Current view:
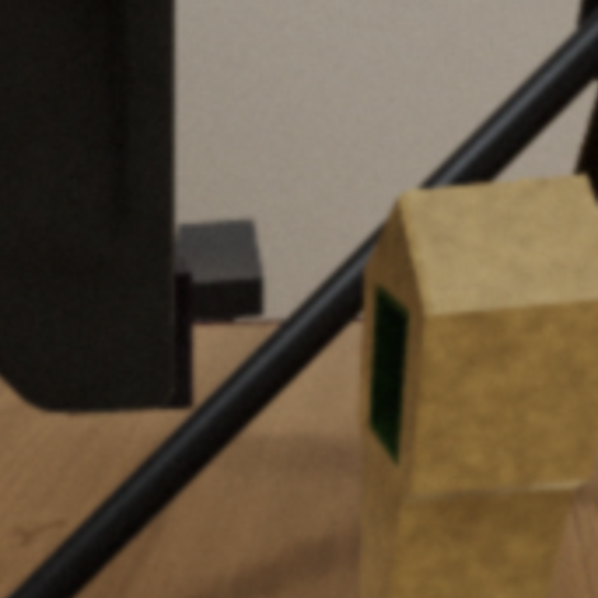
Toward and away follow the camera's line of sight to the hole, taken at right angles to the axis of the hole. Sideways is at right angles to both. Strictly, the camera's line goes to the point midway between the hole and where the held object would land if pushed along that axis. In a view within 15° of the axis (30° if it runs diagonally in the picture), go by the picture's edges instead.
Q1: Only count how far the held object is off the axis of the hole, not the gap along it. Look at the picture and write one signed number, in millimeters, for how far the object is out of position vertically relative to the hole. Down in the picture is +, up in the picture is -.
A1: -5.0 mm
